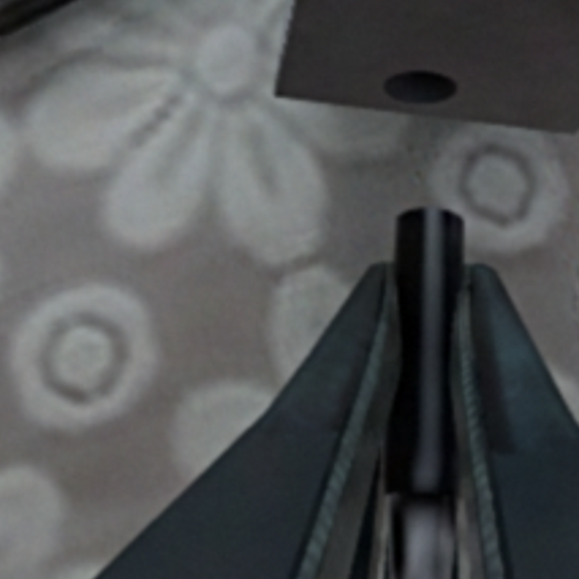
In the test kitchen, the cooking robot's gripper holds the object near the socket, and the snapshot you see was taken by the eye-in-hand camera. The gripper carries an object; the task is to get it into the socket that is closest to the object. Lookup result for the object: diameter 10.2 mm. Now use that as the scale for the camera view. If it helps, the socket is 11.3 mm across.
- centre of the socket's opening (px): (420, 88)
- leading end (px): (429, 222)
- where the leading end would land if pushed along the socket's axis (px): (431, 103)
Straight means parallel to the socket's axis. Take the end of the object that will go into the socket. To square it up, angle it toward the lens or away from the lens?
Toward the lens
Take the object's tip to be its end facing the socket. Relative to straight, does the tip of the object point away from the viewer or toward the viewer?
away
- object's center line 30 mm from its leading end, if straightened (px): (425, 470)
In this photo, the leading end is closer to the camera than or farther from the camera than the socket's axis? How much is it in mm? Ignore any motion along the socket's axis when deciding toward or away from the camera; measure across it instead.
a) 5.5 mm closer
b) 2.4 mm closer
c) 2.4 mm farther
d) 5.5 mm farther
d
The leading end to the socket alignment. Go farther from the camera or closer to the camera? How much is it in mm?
closer, 5.5 mm
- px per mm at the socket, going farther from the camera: 2.9
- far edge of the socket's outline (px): (420, 104)
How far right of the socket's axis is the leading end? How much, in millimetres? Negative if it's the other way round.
1.7
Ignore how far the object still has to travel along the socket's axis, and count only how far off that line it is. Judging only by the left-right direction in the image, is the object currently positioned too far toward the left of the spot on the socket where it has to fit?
No
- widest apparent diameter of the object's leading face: 71 px
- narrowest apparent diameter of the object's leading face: 30 px
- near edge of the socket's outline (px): (420, 70)
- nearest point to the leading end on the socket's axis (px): (417, 211)
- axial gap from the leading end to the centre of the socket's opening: 18.7 mm
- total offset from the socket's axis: 5.8 mm
